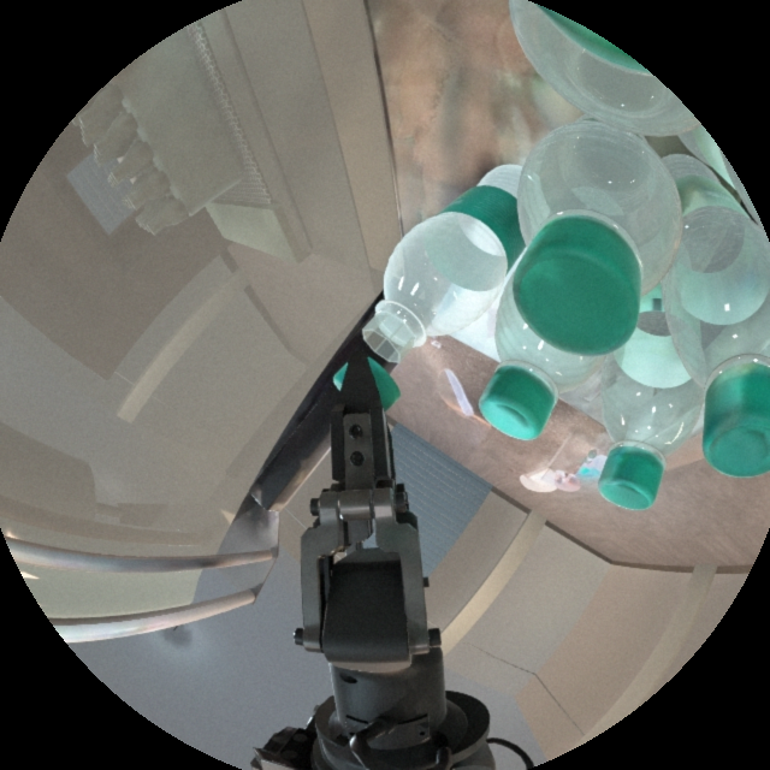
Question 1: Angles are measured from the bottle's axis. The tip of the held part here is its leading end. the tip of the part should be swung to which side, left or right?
left
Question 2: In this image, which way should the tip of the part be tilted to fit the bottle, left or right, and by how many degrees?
Left, 5 degrees
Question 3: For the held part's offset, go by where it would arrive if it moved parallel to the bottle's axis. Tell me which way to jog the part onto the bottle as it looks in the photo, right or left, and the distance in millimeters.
Left, 8.4 millimeters
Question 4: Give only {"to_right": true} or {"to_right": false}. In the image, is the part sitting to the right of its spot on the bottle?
{"to_right": true}
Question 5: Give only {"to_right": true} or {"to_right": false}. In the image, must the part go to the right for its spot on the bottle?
{"to_right": false}
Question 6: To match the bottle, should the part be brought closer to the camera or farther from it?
Closer
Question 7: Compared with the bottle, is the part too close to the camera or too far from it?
Too far
